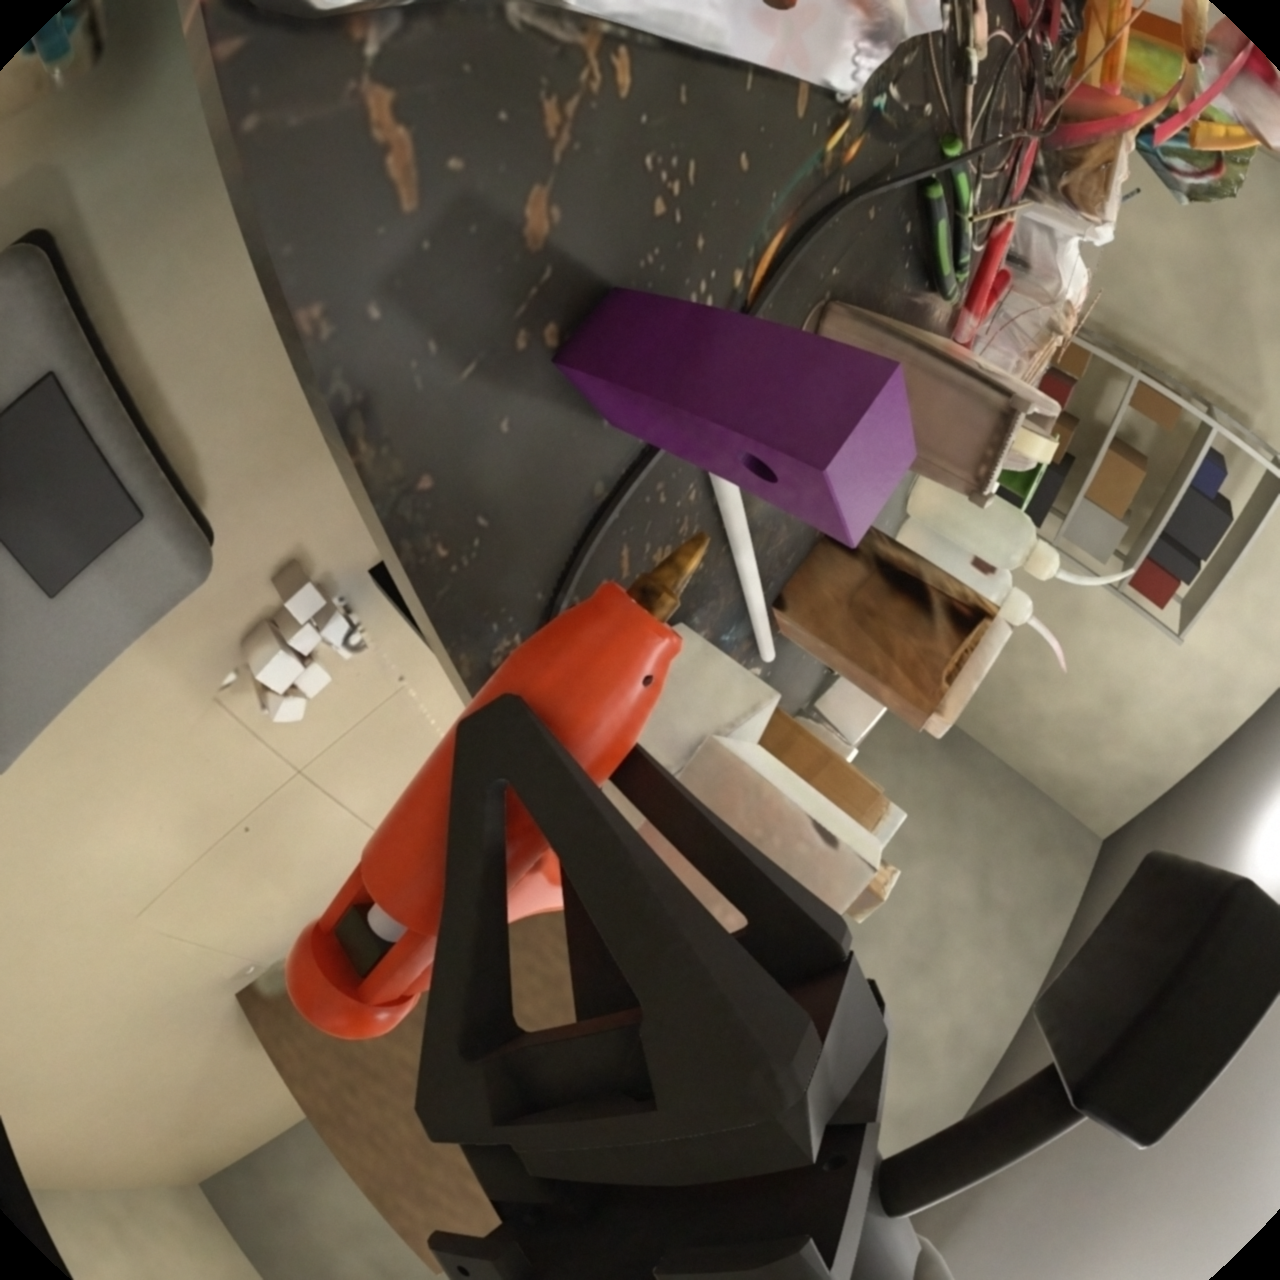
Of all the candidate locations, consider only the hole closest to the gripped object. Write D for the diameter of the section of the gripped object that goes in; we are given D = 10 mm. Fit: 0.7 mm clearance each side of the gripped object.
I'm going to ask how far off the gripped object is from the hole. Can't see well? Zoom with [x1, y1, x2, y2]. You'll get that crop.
[600, 370, 920, 690]
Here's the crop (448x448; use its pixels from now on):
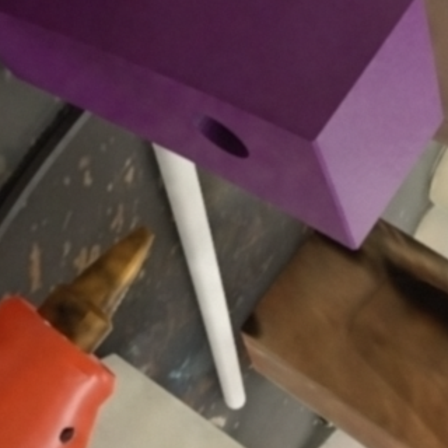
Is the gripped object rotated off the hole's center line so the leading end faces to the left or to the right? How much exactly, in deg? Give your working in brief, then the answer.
Leading end at (147, 230)
20 mm back along its center line: (58, 338)
If it were straight, that would be at (64, 343)
The difference has a component of 7.4 px to the left
At about 7.05 px/mm, that's 7.4 / 7.05 = 1.0 mm
Its tail end leans asin(1.0 / 20) = 3° that way, so its leading end points to the right
Answer: Right, 3 degrees
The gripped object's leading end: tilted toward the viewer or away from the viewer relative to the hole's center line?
Toward
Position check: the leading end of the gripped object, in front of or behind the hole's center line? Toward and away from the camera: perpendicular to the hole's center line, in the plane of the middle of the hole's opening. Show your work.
Leading end at (147, 230), hole at (219, 135)
Gap along the axis ≈ 20.6 mm
Pushed straight in, it lands at (229, 120)
Its miss has a component of 18.0 px toward the viewer
Scale that way ≈ 1.96 px/mm
Offset = 18.0 / 1.96 = 9.2 mm
Answer: In front
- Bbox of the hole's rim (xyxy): [189, 112, 249, 158]
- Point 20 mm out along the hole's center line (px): (144, 235)
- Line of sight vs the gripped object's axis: 83 degrees
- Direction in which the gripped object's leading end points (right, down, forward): [0.64, -0.77, -0.09]
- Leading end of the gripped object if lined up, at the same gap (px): (142, 238)
